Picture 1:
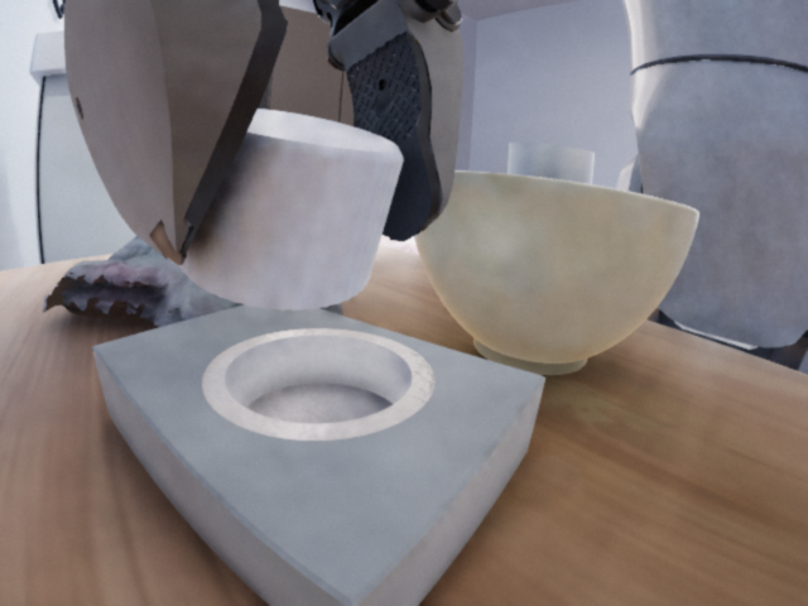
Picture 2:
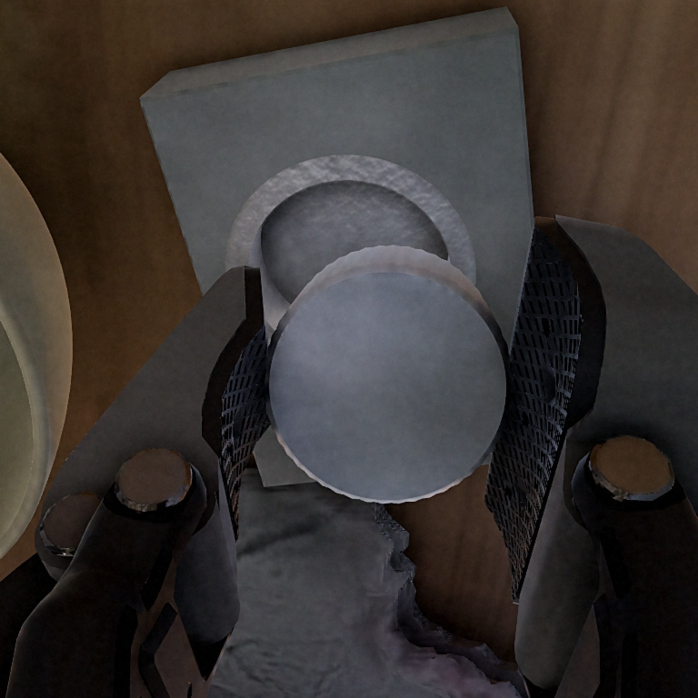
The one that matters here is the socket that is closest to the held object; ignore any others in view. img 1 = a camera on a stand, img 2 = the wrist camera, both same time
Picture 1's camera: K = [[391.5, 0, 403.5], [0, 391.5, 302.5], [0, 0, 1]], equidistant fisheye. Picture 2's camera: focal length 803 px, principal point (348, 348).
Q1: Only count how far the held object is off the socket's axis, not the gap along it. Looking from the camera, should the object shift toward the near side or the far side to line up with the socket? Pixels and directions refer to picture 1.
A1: Far side
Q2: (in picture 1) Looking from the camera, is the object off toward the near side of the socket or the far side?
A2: Near side
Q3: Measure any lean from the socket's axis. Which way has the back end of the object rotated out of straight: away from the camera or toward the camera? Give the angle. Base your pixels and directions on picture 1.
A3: Toward the camera, 16°
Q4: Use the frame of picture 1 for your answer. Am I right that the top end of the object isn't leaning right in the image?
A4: No
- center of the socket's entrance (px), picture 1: (318, 370)
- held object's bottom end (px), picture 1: (274, 253)
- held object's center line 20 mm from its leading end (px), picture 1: (293, 147)
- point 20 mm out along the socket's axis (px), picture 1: (317, 279)
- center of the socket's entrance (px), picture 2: (349, 277)
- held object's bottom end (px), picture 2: (389, 351)
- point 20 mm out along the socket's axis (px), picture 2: (340, 327)
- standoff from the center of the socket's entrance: 26 mm
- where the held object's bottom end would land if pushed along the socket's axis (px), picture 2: (394, 283)
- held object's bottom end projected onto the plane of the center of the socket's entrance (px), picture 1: (279, 379)
